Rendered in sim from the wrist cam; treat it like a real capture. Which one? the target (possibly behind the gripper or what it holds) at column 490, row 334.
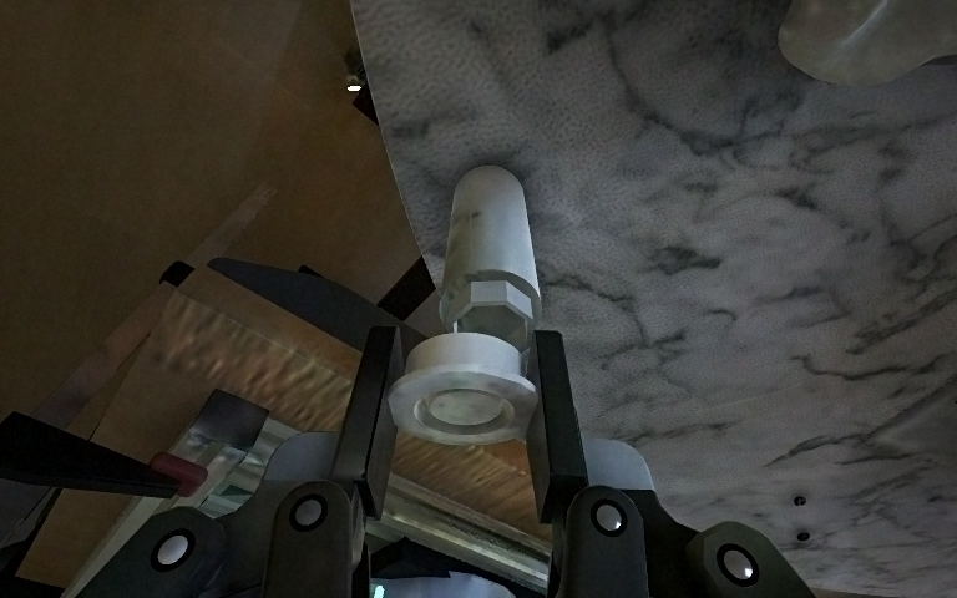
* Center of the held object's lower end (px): [466, 366]
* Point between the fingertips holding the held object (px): [466, 351]
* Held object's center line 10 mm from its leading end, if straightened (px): [464, 400]
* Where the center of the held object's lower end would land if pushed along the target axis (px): [467, 336]
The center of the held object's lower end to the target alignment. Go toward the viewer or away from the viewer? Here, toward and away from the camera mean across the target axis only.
Toward
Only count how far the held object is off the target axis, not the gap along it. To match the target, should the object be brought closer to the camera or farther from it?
Closer
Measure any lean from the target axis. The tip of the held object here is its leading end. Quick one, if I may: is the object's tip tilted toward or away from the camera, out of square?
Toward
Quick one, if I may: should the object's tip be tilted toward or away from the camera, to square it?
Away
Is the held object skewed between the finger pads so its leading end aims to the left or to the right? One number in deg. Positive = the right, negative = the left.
0.0
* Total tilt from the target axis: 11.2°
